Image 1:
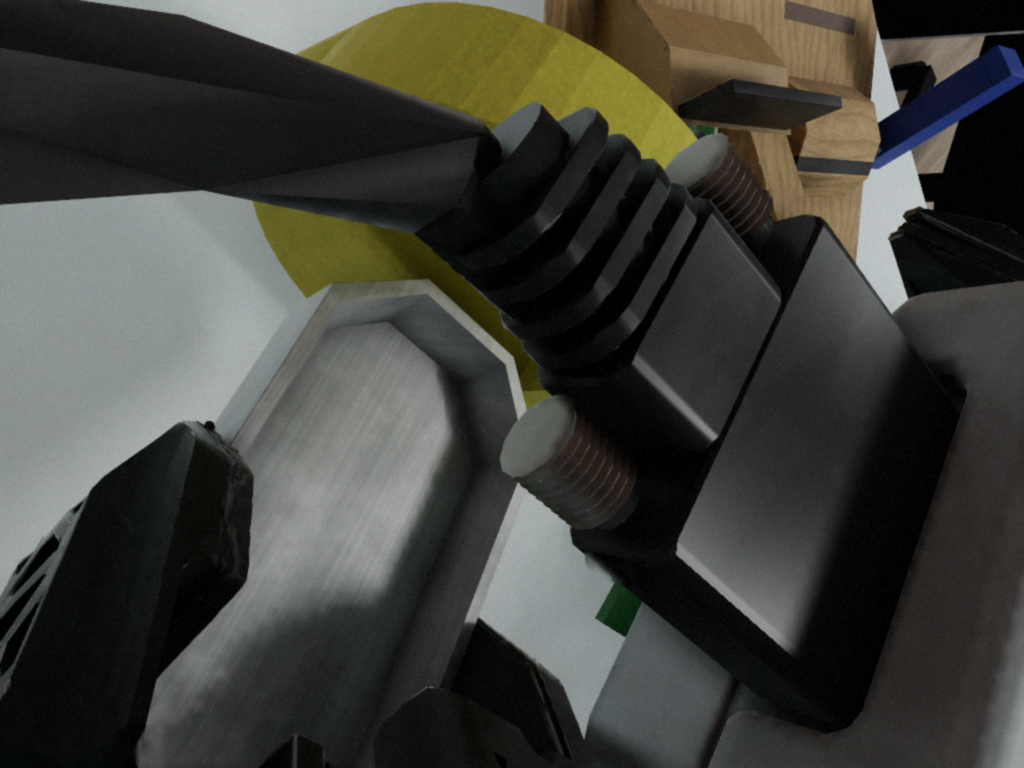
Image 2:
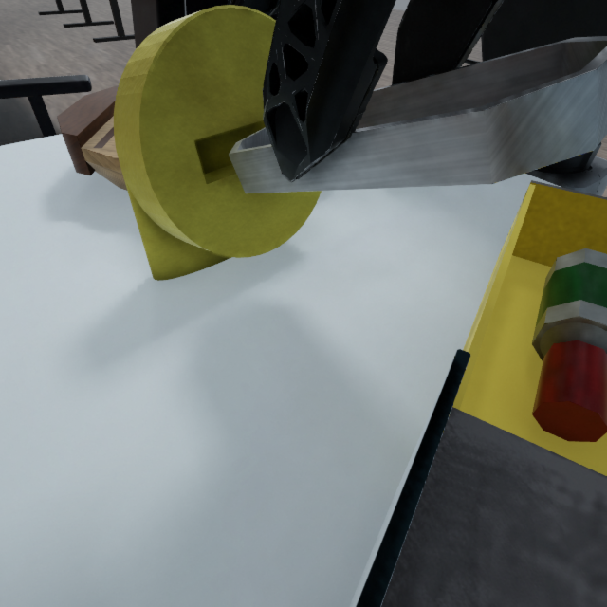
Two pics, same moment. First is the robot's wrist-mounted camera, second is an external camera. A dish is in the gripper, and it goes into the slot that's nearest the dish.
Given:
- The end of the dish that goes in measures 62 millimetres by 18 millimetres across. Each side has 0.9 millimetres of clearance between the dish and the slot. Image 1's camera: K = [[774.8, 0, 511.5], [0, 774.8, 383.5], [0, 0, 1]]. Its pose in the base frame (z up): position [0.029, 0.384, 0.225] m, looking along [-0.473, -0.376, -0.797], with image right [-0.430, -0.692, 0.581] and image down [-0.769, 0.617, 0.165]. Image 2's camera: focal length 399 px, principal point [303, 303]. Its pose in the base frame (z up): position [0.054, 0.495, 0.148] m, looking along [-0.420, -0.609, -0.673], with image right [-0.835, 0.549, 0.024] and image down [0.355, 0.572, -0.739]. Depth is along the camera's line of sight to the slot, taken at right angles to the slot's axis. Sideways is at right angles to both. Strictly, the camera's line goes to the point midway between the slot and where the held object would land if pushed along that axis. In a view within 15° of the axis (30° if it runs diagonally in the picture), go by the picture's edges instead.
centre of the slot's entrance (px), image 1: [463, 306]
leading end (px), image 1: [449, 329]
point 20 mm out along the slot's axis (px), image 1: [422, 372]
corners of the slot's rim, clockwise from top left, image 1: [347, 212], [401, 194], [566, 389], [510, 391]
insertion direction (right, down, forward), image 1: [0.43, -0.78, 0.46]
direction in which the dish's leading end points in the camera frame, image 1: [0.33, -0.77, 0.54]
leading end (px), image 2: [263, 149]
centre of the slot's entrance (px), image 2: [253, 145]
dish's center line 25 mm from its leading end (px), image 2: [297, 144]
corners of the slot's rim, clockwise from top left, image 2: [194, 140], [295, 110], [301, 149], [206, 184]
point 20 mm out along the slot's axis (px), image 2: [279, 146]
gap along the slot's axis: 5.8 mm
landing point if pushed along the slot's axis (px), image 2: [256, 149]
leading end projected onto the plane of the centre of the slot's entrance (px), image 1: [460, 311]
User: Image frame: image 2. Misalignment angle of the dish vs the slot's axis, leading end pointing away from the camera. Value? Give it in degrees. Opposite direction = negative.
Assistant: 1.6
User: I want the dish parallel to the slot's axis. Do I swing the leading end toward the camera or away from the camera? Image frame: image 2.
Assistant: toward
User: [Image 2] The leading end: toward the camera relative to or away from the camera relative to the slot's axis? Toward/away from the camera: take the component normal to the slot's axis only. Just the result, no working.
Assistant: away
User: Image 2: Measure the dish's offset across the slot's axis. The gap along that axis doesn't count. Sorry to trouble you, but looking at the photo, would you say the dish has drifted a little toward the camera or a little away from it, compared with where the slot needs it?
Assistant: away
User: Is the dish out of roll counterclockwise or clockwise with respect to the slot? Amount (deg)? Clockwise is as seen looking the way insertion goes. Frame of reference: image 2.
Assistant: counterclockwise, 7.9°
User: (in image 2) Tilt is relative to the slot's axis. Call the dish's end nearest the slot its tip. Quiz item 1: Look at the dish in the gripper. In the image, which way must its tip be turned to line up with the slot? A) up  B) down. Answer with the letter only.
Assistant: A
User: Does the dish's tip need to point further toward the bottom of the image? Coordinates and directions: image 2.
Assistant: No
